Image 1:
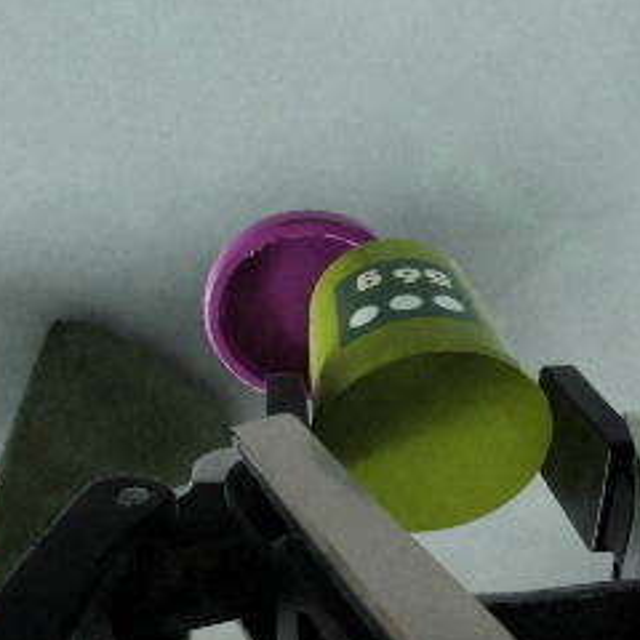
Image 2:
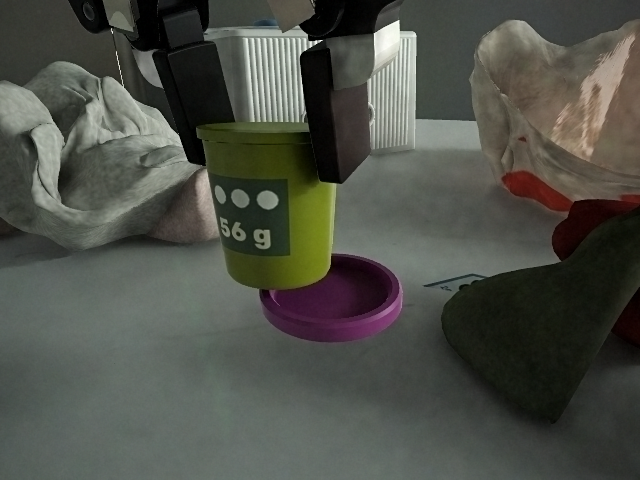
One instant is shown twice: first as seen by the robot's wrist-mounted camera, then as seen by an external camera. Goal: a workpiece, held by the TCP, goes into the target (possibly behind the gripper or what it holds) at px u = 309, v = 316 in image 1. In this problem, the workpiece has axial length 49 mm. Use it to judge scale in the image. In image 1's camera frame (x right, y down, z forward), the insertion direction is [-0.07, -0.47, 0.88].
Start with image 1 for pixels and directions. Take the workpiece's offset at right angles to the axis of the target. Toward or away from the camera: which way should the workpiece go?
Away from the camera
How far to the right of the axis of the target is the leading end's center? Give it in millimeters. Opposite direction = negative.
19
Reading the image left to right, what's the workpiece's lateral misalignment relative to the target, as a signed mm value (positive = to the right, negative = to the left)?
+19 mm
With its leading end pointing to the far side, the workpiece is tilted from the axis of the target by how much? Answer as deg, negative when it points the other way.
-5
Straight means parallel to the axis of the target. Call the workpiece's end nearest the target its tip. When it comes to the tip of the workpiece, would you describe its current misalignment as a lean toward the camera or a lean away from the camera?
Toward
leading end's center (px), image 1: (389, 305)
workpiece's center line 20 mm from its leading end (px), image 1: (401, 357)
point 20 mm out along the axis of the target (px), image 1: (312, 362)
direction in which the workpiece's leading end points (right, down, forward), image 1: [-0.09, -0.54, 0.83]
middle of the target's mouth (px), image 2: (330, 283)
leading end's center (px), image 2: (279, 267)
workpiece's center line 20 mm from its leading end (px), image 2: (277, 214)
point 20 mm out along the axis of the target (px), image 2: (329, 230)
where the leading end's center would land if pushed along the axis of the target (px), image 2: (279, 276)
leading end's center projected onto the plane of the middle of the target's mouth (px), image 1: (387, 297)
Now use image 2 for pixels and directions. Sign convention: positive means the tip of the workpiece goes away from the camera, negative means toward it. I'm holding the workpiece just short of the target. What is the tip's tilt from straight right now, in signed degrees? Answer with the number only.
-4
